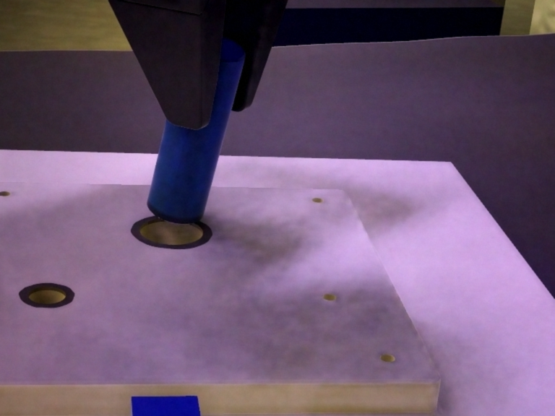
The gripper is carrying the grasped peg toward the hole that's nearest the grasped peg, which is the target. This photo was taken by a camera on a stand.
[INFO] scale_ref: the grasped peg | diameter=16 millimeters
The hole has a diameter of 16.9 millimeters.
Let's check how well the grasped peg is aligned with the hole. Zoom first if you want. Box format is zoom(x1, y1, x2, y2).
zoom(20, 70, 240, 290)
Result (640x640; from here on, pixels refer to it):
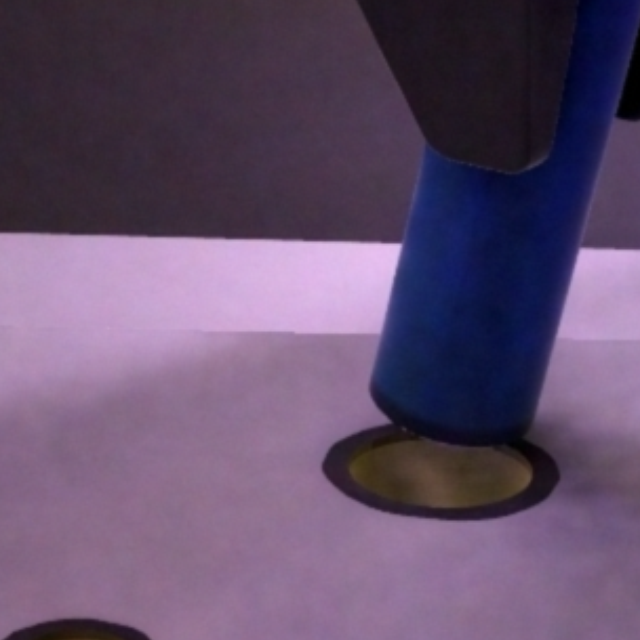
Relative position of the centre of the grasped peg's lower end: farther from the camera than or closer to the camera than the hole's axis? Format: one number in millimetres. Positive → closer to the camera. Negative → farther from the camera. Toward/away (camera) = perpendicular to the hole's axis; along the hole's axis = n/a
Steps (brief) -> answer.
Bottom at (450, 405), hole at (440, 468)
Gap along the axis ≈ 2.9 mm
Pushed straight in, it lands at (449, 433)
Its miss has a component of 35.4 px farther from the camera
Scale that way ≈ 4.37 px/mm
Offset = 35.4 / 4.37 = 8.1 mm
Final answer: -8.1
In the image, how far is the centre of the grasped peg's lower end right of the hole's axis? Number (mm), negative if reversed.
0.6
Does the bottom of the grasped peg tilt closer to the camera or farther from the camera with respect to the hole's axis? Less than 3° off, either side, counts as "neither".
Farther
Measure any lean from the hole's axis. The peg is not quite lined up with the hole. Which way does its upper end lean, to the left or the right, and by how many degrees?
To the right, 9°
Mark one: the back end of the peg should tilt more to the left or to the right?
left
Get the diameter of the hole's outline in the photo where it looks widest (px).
183 px
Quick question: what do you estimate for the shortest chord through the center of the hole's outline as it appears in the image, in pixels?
76 px
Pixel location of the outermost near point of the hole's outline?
(438, 507)
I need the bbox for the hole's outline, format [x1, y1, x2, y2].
[349, 430, 531, 507]
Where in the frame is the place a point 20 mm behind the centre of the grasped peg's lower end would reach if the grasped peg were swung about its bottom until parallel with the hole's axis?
(461, 208)
